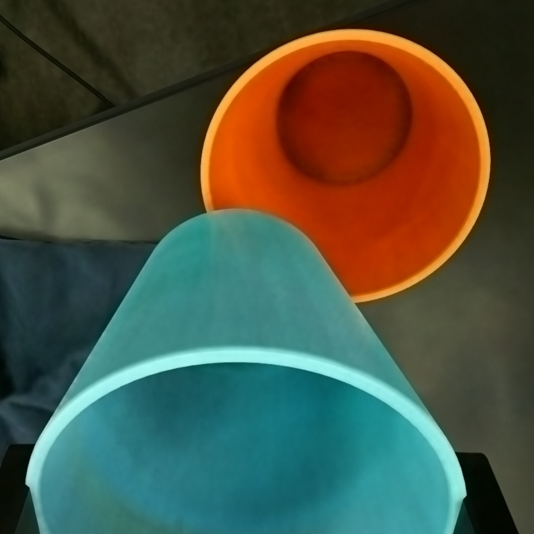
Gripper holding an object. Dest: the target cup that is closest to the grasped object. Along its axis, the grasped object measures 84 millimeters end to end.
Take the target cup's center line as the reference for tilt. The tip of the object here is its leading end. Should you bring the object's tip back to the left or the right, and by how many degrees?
The right, 11°
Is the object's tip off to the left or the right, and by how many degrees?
The left, 11°
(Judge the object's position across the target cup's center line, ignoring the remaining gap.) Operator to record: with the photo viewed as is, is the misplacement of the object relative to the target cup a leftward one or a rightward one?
Leftward
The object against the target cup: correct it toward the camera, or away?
toward the camera
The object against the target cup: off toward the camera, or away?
away
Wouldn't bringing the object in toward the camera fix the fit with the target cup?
Yes
